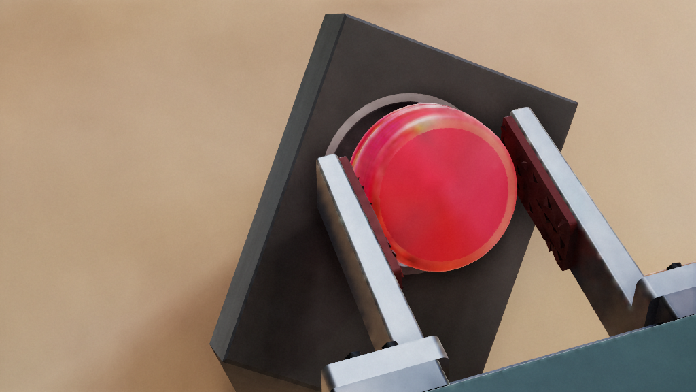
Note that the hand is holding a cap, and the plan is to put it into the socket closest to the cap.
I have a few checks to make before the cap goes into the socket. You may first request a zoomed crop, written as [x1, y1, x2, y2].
[260, 80, 570, 390]
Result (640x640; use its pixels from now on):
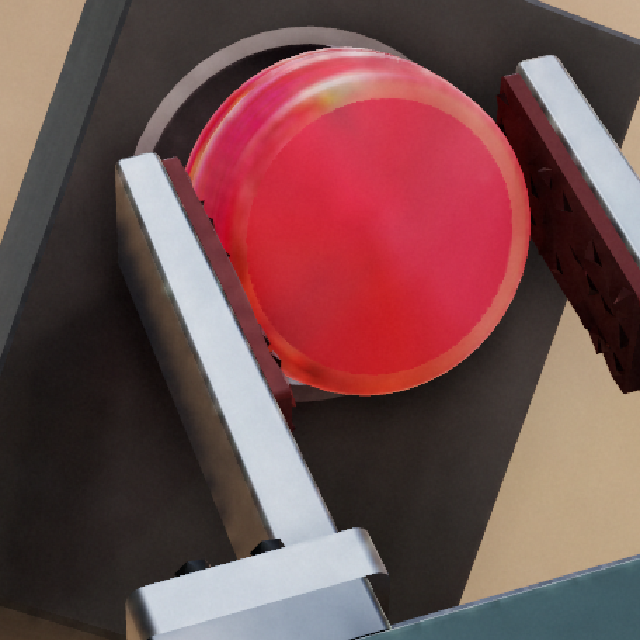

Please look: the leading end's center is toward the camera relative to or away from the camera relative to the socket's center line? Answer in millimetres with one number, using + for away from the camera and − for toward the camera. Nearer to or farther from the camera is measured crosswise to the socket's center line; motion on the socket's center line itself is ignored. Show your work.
Leading end at [336, 212], socket at [306, 215]
Gap along the axis ≈ 3.6 mm
Pushed straight in, it lands at [327, 209]
Its miss has a component of 18.6 px away from the camera
Scale that way ≈ 7.63 px/mm
Offset = 18.6 / 7.63 = 2.4 mm
Answer: 2.4

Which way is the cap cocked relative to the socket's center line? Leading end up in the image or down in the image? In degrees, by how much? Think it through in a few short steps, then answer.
Leading end at [336, 212]
10 mm back along its center line: [361, 226]
If it were straight, that would be at [360, 220]
The difference has a component of 5.6 px down in the image
At about 8.3 px/mm, that's 5.6 / 8.3 = 0.7 mm
Its back end leans asin(0.7 / 10) = 4° that way, so its leading end points up in the image
Answer: Up, 4°

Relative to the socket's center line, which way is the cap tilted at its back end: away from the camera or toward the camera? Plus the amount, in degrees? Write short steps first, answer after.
If it were straight, the cap would be seen about 18° from end-on
It's seen about 21° from end-on
Its back end leans 21 - 18 = 3° away from the camera, so its leading end points toward the camera
Answer: Away, 3°
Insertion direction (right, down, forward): [-0.24, -0.11, 0.96]
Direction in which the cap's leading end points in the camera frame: [-0.26, -0.18, 0.95]
